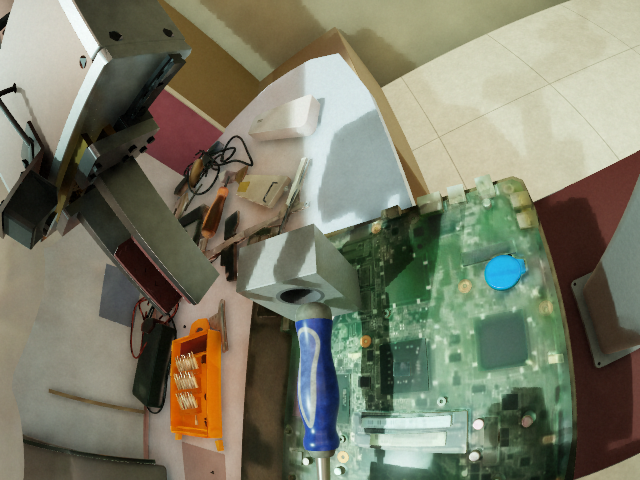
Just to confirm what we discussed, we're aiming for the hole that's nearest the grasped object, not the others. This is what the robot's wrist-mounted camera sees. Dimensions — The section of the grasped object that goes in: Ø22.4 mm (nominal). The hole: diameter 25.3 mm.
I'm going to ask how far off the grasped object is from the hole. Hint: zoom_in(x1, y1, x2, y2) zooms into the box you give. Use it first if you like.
zoom_in(210, 260, 400, 450)
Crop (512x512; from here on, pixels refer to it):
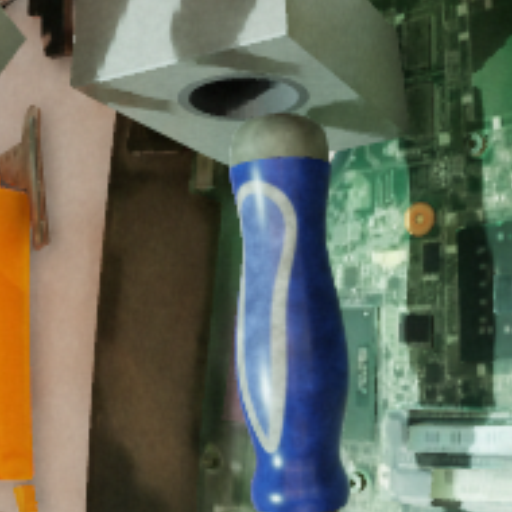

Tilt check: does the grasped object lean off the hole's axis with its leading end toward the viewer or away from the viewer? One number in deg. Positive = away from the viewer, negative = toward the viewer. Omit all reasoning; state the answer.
-4

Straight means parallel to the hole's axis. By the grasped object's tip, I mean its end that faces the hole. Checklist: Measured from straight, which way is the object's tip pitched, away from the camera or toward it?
The tip is pitched 4° toward the camera.

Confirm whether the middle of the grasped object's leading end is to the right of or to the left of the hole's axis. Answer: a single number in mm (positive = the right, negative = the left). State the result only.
+7.7
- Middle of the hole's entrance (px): x=243, y=99
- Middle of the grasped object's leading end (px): x=277, y=117
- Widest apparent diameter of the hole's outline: 109 px
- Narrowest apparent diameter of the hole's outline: 40 px
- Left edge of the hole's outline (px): x=188, y=100
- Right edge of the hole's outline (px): x=298, y=97
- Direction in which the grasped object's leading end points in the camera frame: [-0.06, -0.88, 0.47]
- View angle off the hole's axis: 68 degrees
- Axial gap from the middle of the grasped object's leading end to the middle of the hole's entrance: 4.2 mm
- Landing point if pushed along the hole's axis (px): x=276, y=100
